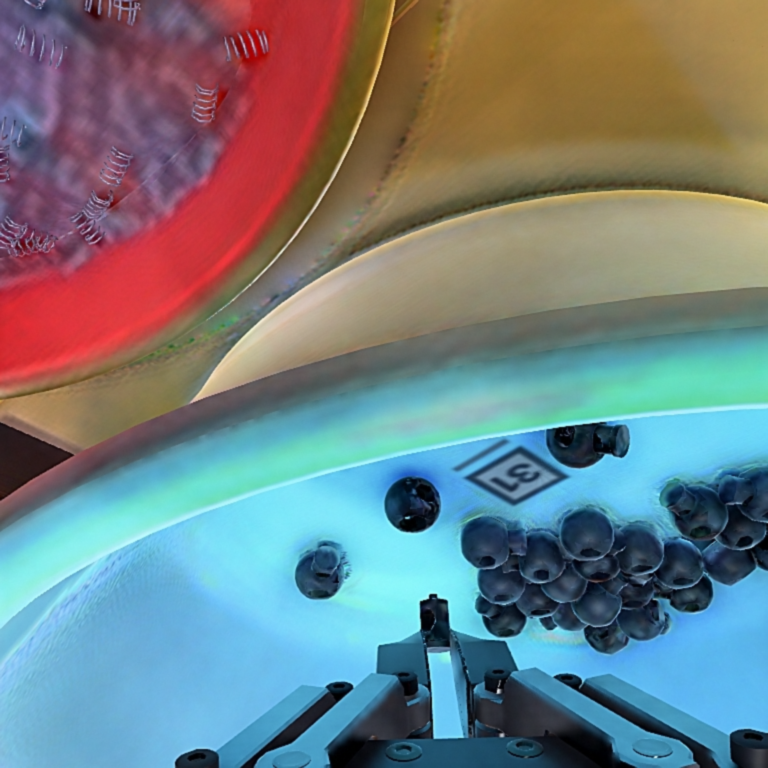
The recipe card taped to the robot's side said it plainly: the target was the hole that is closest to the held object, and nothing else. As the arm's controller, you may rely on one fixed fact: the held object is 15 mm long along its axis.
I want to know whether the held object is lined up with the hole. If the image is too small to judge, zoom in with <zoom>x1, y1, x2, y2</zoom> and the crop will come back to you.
<zoom>310, 490, 540, 720</zoom>
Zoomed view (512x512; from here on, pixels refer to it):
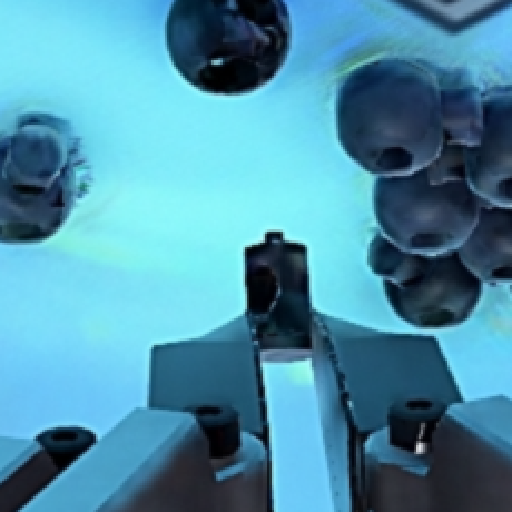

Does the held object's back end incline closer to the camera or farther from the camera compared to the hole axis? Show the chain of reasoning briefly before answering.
If it were straight, the held object would be seen about 64° from end-on
It's seen about 76° from end-on
Its back end leans 76 - 64 = 12° farther from the camera, so its leading end points closer to the camera
Final answer: farther

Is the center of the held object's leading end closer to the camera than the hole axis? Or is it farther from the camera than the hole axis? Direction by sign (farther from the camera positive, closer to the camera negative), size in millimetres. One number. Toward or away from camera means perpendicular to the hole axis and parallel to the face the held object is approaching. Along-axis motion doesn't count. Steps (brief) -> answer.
Leading end at (274, 232), hole at (230, 75)
Gap along the axis ≈ 25.9 mm
Pushed straight in, it lands at (262, 59)
Its miss has a component of 13.9 px closer to the camera
Scale that way ≈ 3.75 px/mm
Offset = 13.9 / 3.75 = 3.7 mm
Final answer: -3.7

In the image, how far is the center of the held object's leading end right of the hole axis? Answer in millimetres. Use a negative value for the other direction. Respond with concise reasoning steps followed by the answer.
Leading end at (274, 232), hole at (230, 75)
Gap along the axis ≈ 25.9 mm
Pushed straight in, it lands at (262, 59)
Its miss has a component of 32.7 px right
Scale that way ≈ 7.17 px/mm
Offset = 32.7 / 7.17 = 4.6 mm
Final answer: 4.6
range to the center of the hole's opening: 24.9 cm
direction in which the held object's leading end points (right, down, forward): [-0.03, -0.87, 0.49]
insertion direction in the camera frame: [-0.02, -0.75, 0.66]
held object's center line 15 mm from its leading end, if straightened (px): (281, 345)
